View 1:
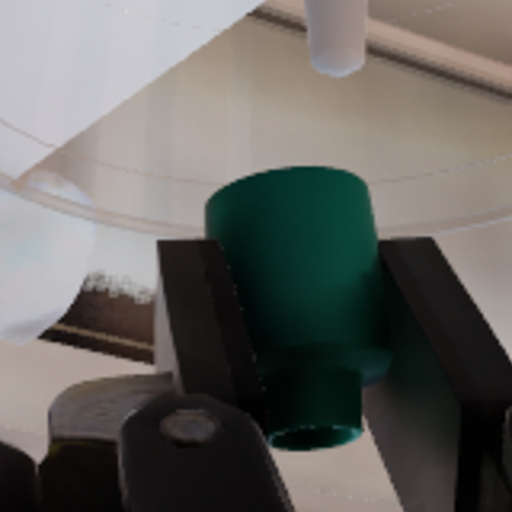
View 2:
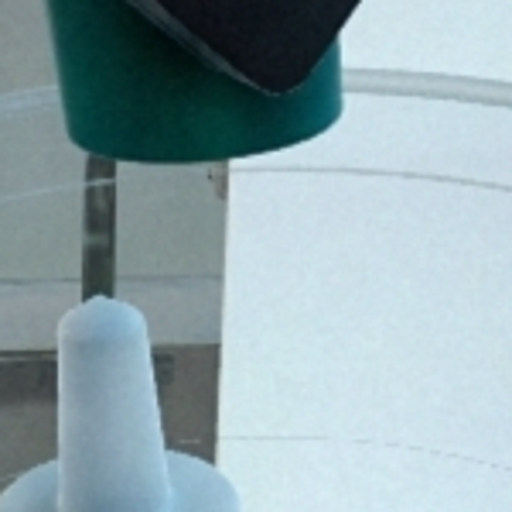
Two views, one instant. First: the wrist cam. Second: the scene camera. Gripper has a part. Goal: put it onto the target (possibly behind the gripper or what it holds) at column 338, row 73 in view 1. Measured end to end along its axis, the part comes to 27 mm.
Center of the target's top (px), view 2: (99, 302)
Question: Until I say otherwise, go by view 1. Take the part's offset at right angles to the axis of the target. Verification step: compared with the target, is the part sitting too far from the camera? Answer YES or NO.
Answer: YES
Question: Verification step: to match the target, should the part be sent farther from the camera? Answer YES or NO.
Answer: NO
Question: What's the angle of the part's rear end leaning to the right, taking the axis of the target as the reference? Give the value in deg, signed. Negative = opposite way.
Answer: 4
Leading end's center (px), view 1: (284, 196)
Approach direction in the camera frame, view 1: [0.07, -0.87, 0.48]
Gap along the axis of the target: 12.7 mm
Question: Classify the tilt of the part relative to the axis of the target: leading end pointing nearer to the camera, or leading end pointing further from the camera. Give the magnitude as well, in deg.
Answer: 1° further
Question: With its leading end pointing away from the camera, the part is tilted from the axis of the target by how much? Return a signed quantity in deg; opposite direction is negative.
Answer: 1
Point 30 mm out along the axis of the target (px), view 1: (350, 332)
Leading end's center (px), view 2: (204, 126)
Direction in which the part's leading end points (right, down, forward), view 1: [0.00, -0.86, 0.52]
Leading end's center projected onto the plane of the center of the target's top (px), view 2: (213, 311)
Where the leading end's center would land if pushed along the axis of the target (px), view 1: (282, 94)
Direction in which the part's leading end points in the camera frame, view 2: [0.11, 0.84, 0.53]
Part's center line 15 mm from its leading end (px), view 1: (299, 324)
